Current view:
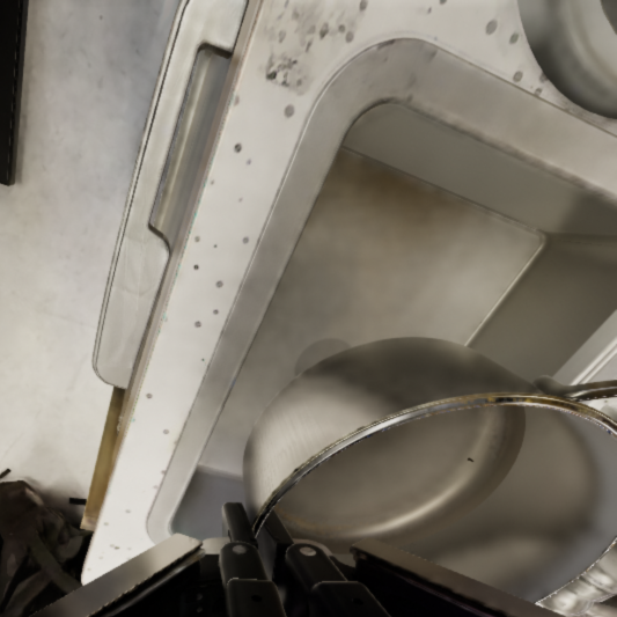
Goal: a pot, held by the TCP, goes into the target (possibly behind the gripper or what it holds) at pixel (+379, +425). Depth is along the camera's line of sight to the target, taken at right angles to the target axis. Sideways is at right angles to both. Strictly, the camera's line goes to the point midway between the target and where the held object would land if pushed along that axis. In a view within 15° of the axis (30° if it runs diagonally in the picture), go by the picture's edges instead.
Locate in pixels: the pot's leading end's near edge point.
(310, 371)
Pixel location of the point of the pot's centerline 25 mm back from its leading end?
(385, 483)
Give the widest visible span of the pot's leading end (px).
240
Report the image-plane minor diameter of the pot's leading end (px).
165
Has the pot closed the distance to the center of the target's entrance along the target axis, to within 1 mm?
no
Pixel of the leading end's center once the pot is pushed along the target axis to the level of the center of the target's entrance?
(351, 427)
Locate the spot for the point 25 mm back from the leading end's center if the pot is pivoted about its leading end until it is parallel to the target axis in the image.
(386, 482)
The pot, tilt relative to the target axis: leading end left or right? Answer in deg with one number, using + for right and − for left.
+1
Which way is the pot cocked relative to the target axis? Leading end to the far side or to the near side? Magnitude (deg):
0 degrees
